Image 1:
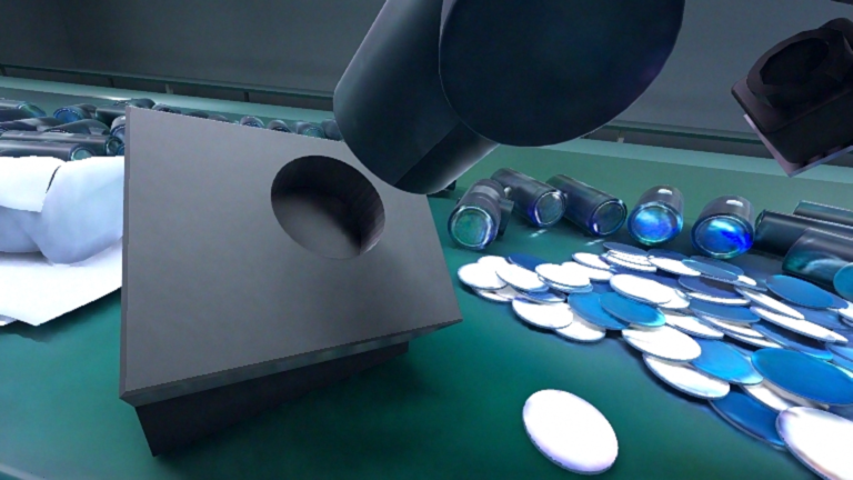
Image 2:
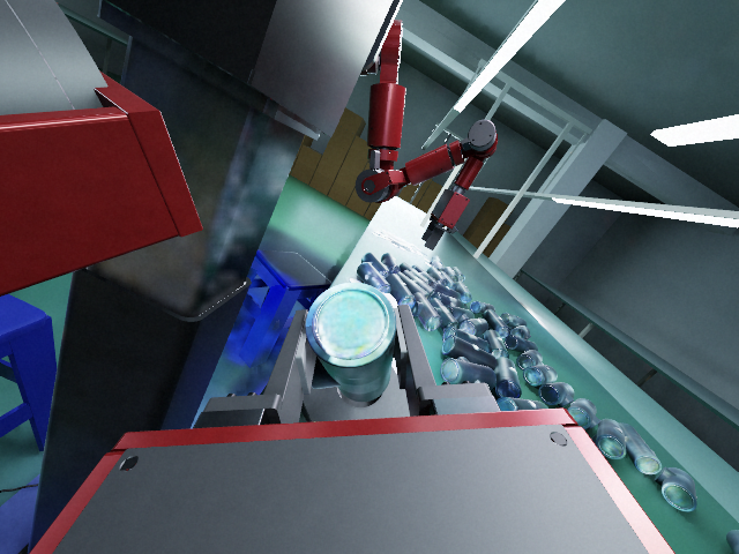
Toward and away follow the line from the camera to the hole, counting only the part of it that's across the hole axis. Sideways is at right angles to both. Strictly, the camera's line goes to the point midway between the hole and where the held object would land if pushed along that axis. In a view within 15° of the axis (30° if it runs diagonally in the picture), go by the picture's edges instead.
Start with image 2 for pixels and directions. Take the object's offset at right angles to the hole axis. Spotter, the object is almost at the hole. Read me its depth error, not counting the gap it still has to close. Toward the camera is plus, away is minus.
+6.0 mm

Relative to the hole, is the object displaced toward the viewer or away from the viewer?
Toward the viewer

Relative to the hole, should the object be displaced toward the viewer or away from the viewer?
Away from the viewer

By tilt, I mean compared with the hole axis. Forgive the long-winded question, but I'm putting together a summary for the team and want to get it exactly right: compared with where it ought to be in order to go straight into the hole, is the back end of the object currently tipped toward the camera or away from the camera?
Toward

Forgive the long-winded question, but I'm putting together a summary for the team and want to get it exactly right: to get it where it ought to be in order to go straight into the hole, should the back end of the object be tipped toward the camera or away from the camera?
Away

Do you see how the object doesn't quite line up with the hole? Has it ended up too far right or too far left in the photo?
It's ended up too far right.

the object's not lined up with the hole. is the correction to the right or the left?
to the left
